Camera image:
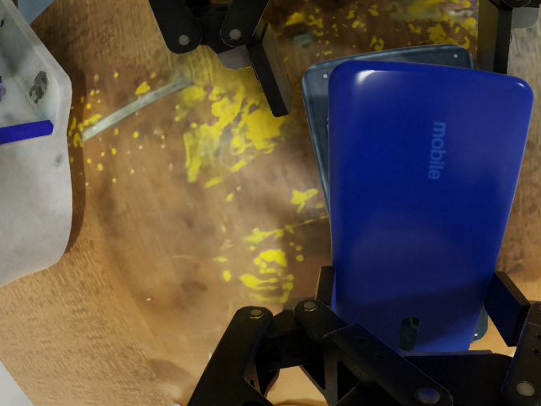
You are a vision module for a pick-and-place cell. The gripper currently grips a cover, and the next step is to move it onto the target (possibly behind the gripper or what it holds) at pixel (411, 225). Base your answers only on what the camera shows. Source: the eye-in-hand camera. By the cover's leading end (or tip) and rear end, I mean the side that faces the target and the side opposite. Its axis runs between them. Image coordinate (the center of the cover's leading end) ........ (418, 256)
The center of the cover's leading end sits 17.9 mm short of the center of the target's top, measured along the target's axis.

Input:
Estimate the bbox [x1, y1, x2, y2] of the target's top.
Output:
[295, 41, 488, 360]
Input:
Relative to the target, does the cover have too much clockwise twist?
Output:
Yes.
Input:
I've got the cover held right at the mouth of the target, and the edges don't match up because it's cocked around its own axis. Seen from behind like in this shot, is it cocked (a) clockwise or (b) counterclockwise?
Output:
a
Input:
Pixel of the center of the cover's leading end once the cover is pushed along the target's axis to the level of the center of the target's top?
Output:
(413, 240)
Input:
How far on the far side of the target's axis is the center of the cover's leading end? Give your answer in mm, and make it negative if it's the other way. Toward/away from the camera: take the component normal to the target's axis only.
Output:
+8
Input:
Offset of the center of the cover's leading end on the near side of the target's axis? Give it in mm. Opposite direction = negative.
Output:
-8
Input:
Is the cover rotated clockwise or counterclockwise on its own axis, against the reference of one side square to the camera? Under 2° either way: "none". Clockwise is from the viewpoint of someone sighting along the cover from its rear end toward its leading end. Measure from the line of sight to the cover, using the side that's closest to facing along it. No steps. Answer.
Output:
Clockwise
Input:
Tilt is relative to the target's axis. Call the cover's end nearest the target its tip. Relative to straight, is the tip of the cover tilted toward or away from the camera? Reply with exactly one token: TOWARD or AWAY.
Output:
TOWARD
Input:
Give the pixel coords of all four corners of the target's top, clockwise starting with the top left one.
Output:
(295, 66), (473, 41), (488, 341), (363, 360)
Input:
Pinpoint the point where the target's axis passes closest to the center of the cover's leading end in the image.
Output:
(416, 239)
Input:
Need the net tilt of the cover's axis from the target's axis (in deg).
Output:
8.4°
